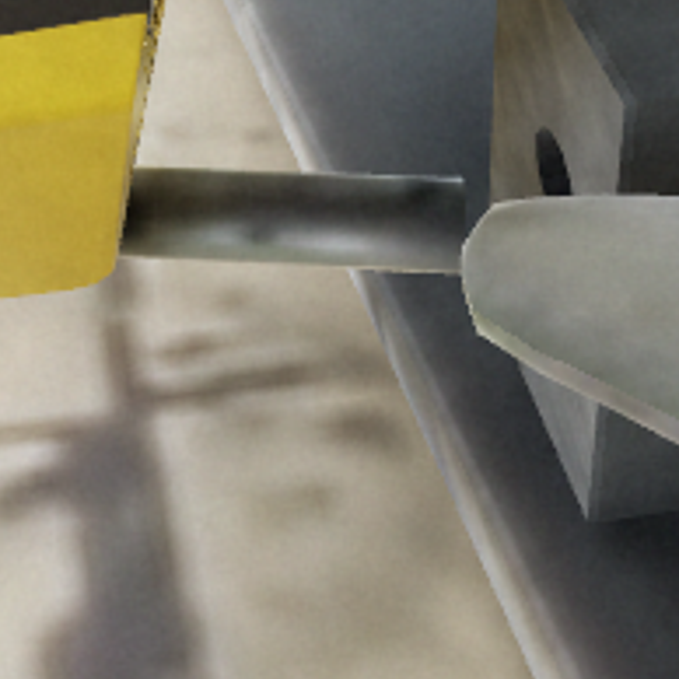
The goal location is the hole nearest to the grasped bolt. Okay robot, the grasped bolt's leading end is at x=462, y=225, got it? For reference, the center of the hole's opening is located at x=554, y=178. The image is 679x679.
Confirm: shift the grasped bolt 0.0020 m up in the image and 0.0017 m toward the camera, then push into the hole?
Not yet. Tilt the grasped bolt's rear end 12° down in the image and 9° toward the camera, pivoting on its leading end. Then make that move, and push it straight in.
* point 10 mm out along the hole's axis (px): x=398, y=204
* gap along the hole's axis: 0.0060 m
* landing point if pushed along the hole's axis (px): x=554, y=210
